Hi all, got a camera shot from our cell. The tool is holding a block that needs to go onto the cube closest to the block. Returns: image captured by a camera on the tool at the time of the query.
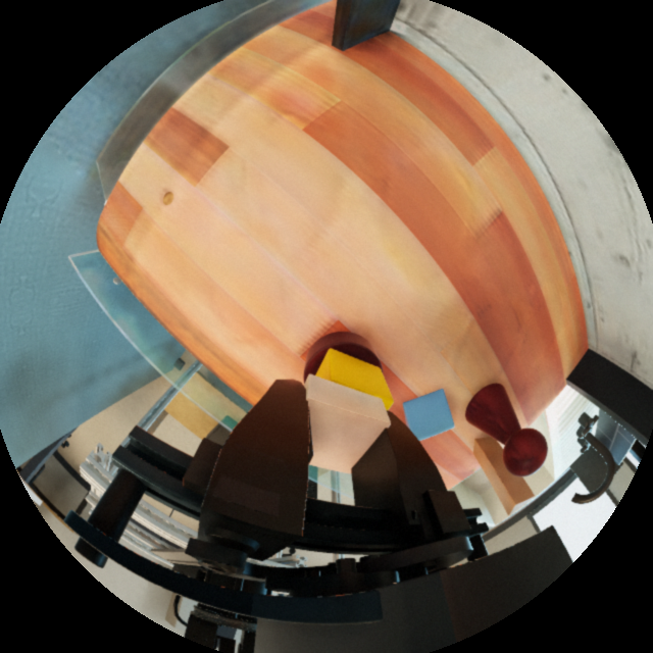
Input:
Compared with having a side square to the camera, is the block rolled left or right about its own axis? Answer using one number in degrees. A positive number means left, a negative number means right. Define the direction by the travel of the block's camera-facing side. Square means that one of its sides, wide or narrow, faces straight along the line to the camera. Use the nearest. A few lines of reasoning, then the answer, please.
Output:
Across its leading end, its midline runs from [294, 403] to [364, 425]
Square to the camera, that would run from [292, 417] to [368, 412]
So it's rolled about 27° right
Answer: -27
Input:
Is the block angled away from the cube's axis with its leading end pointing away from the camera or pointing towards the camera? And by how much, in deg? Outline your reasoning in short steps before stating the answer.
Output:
If it were straight, the block would be seen about 41° from end-on
It's seen about 40° from end-on
Its rear end leans 41 - 40 = 1° towards the camera, so its leading end points away from the camera
Answer: 1° away
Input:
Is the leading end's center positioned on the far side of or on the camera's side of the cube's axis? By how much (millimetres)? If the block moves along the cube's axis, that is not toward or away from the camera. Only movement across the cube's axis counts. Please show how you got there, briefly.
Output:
Leading end at [330, 415], cube at [348, 417]
Gap along the axis ≈ 5.1 mm
Pushed straight on, it lands at [330, 407]
Its miss has a component of 11.6 px towards the camera
Scale that way ≈ 1.9 px/mm
Offset = 11.6 / 1.9 = 6.1 mm
Answer: 6.1 mm to the camera's side
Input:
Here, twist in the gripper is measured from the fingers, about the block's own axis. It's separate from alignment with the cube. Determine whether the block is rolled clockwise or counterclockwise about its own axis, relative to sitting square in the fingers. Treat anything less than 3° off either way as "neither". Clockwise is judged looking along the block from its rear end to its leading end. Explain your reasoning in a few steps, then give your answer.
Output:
Across its leading end, its midline runs from [294, 403] to [364, 425]
Square in the fingers, that would run from [295, 403] to [363, 426]
So it's rolled about 1° counterclockwise
Answer: neither
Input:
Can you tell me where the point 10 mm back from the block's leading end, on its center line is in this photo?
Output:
[331, 434]
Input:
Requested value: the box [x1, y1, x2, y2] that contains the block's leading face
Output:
[282, 372, 382, 448]
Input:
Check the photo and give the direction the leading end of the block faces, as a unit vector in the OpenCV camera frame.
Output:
[-0.02, -0.31, 0.95]
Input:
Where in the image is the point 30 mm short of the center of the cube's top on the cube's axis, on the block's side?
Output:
[355, 478]
